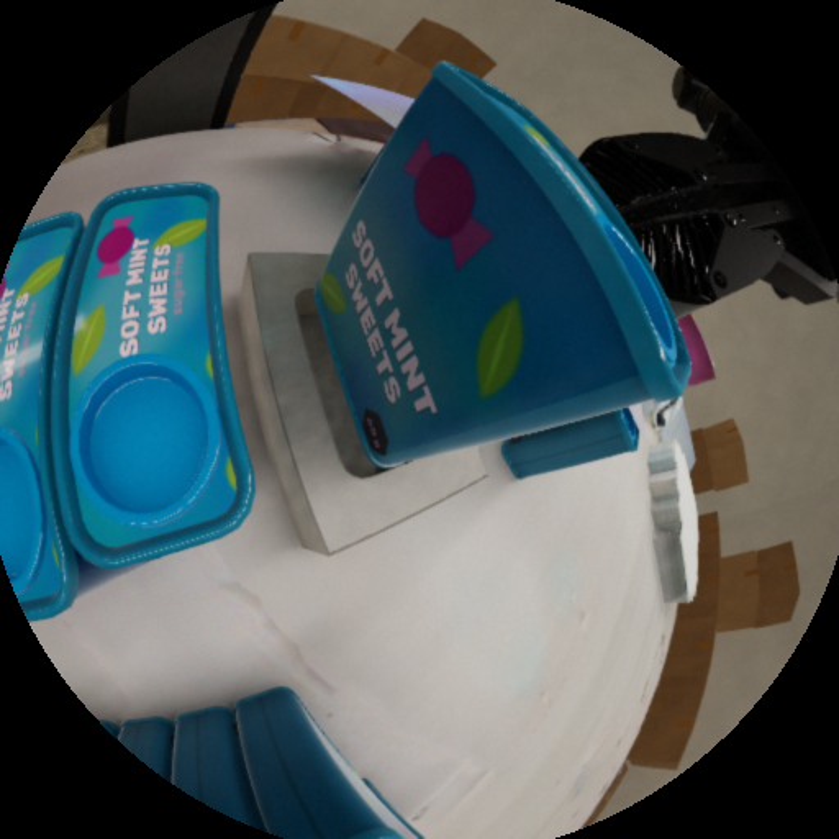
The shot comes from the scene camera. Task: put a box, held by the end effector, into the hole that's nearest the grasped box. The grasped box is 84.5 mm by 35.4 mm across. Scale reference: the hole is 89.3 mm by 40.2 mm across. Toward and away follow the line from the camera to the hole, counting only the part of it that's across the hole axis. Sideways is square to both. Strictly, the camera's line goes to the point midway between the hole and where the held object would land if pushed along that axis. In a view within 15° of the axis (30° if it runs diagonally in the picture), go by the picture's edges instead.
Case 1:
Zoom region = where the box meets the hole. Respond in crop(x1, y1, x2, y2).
crop(220, 140, 660, 580)
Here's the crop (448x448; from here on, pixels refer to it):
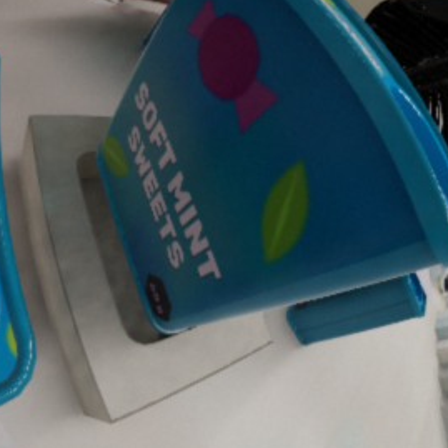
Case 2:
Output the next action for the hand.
Tilt the box's top 8° farther from the camera, pivoting on its lower end. Move the box 3.5 mm left and 3.0 mm closer to the camera. Then guide it straight in.
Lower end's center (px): (158, 225)
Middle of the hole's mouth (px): (139, 234)
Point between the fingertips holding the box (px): (309, 133)
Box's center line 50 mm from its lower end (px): (226, 158)
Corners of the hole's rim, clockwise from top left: (72, 151), (148, 151), (212, 321), (131, 351)
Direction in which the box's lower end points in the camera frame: [-0.49, 0.22, 0.84]
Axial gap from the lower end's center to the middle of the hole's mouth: 9.2 mm
